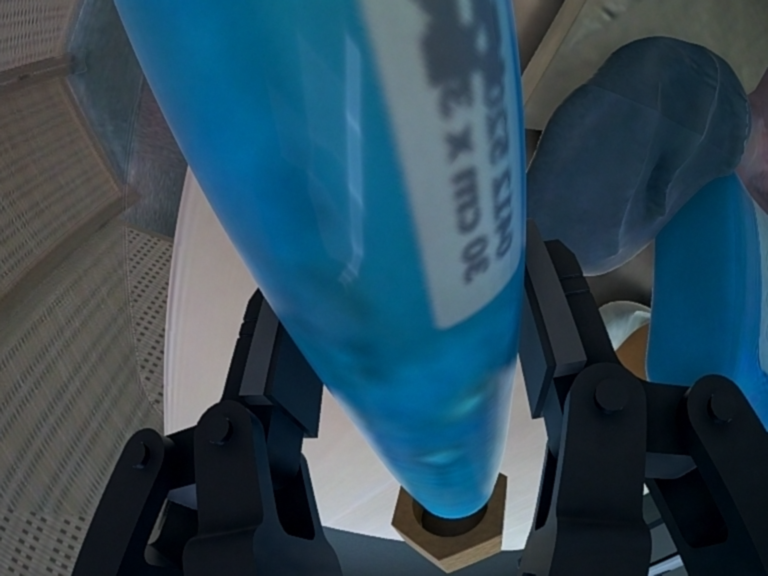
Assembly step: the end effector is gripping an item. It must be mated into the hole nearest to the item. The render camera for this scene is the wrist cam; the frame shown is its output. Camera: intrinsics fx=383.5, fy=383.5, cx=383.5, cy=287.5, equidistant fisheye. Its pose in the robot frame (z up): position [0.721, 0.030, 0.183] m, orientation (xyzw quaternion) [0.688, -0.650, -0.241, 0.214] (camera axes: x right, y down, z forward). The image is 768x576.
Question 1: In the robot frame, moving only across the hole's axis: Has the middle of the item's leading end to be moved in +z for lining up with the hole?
no

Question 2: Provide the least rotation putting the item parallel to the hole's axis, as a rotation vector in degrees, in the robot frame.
[-3, 10, 2]

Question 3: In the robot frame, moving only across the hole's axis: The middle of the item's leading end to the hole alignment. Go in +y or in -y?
+y

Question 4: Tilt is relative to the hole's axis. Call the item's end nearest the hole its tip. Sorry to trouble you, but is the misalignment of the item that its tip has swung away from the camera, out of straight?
Yes

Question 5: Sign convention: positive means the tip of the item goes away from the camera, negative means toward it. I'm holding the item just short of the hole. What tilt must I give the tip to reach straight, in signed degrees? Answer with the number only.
-10

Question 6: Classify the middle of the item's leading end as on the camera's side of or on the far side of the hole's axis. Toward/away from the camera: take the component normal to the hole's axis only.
camera's side

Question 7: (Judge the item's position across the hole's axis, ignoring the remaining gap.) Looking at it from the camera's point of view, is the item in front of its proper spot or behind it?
front

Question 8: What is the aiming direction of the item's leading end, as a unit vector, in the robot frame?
[-0.95, -0.25, -0.17]

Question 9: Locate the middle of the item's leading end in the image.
(454, 479)

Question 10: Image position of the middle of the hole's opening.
(450, 501)

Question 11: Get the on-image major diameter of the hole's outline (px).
77

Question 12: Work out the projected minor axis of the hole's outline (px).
67

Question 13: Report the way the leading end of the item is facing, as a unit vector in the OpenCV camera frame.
[0.22, 0.67, 0.71]

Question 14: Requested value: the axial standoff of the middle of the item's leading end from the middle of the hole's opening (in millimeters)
45.2

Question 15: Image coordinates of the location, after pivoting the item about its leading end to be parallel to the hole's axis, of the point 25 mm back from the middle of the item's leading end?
(449, 460)

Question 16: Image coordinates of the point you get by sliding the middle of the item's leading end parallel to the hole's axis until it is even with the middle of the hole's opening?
(461, 506)

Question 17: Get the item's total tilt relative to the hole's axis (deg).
10
